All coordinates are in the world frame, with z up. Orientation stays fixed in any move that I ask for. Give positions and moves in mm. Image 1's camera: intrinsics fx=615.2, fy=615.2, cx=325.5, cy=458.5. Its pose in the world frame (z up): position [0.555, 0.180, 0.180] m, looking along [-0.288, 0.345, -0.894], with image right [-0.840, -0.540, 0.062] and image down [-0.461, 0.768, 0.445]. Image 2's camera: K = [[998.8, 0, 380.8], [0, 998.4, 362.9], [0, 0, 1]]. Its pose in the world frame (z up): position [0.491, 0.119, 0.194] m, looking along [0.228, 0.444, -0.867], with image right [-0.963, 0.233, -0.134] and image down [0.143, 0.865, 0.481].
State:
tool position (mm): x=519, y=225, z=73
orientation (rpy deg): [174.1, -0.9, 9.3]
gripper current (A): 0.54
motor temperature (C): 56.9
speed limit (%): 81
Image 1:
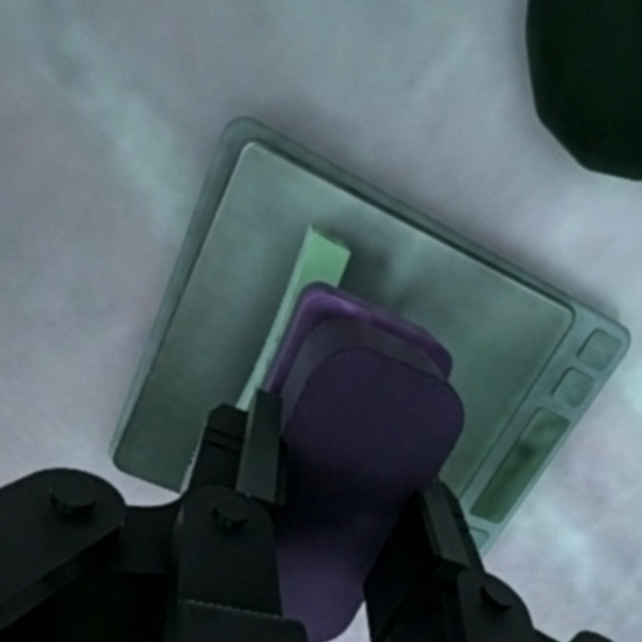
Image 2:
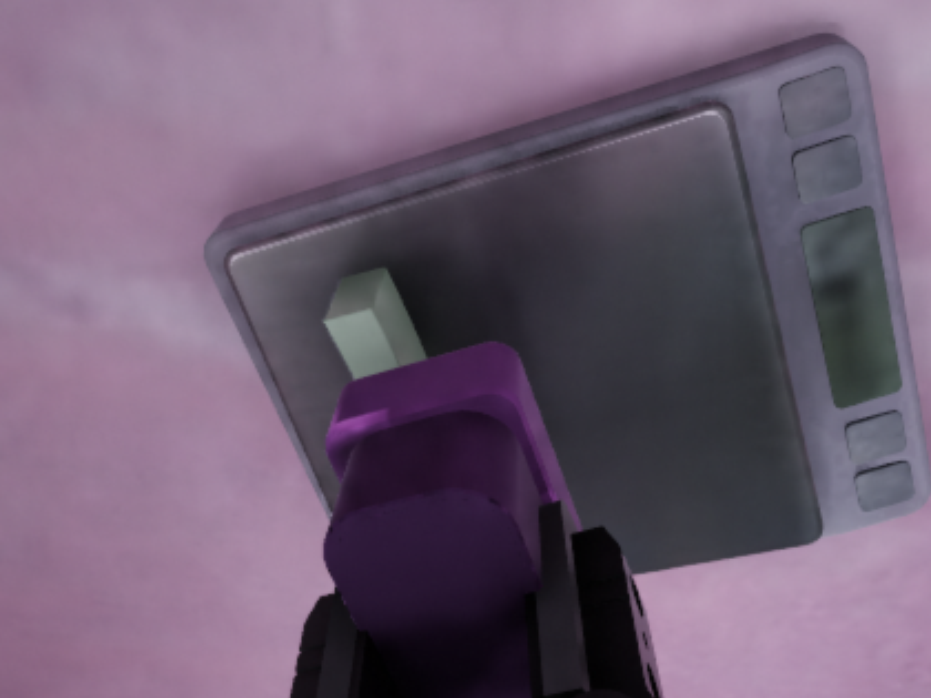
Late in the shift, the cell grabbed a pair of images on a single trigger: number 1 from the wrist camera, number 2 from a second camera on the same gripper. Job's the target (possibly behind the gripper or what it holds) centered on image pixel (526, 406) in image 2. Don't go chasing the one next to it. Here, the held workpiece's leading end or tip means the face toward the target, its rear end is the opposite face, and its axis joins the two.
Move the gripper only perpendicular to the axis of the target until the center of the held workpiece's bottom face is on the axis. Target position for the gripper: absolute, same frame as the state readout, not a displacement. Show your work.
Now at x=519, y=225, z=73
Move by x=-8, y=-1, z=0
x: 519 - 8 = 511
y: 225 - 1 = 224
z: 73 + 0 = 73
So: x=511, y=224, z=73
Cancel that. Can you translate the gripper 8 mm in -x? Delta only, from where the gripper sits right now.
x=-8, y=0, z=0
